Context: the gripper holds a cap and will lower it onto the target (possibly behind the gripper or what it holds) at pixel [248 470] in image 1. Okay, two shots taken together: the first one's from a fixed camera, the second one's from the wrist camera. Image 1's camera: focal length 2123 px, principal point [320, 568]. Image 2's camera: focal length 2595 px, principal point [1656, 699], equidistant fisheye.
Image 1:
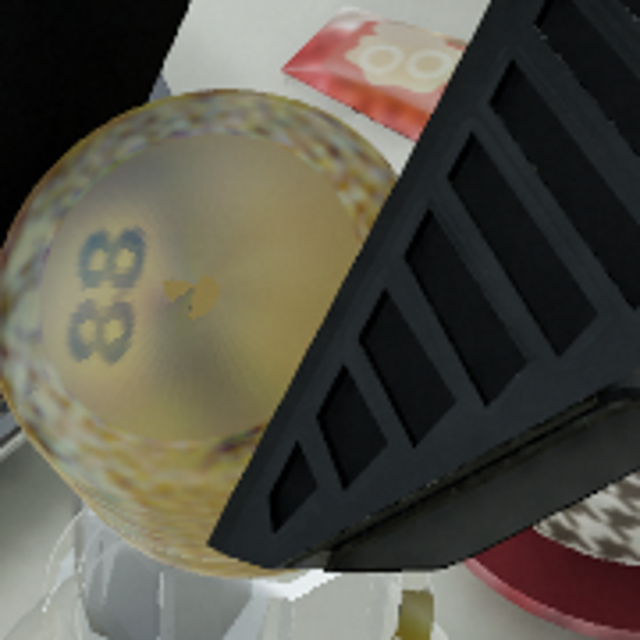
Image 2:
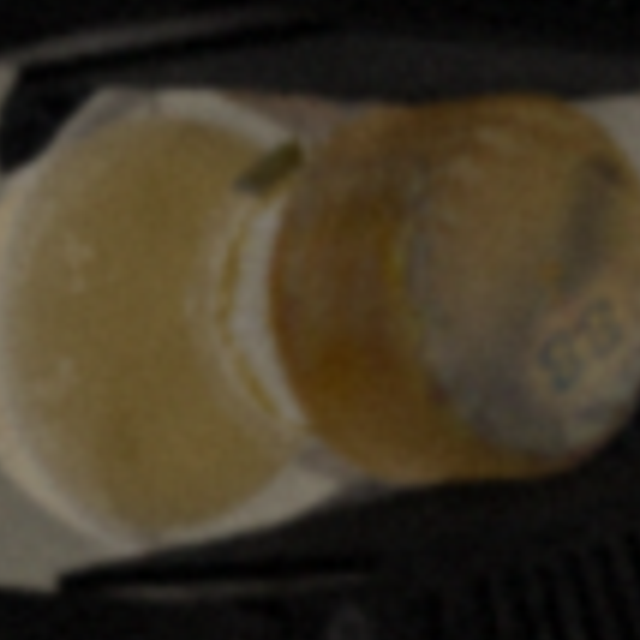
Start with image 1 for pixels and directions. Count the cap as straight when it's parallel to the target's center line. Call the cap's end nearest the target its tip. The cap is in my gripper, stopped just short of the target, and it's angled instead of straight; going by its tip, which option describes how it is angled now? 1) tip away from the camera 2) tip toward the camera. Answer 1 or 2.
1
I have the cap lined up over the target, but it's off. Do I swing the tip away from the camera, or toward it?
Toward the camera.
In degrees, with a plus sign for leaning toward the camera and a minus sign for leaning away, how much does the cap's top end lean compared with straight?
+24.3°
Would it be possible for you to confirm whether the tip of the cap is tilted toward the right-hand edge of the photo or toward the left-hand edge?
It is tilted toward the right-hand edge.
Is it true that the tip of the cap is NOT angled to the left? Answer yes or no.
yes
